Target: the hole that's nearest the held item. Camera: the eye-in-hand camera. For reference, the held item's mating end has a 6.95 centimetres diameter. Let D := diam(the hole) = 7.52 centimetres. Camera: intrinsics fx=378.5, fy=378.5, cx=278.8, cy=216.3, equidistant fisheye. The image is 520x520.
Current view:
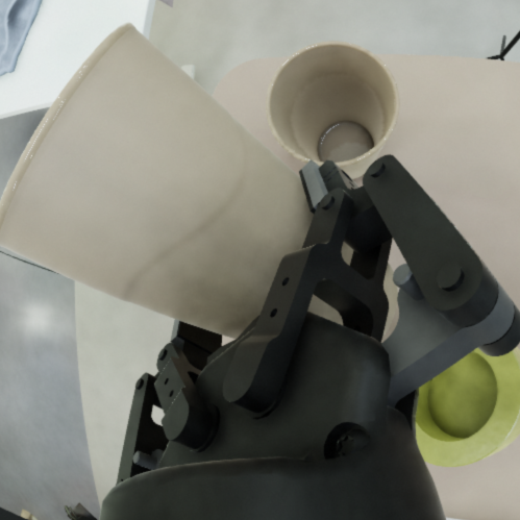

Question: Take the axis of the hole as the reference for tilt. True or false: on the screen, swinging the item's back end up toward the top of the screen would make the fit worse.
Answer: True

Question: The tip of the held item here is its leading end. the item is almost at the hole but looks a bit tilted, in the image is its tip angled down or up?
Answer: its tip is angled down.

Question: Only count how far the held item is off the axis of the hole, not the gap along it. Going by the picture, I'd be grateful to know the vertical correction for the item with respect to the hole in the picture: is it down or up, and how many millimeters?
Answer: Down, 38.2 mm

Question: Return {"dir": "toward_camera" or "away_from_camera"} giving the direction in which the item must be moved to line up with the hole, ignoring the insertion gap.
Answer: {"dir": "toward_camera"}
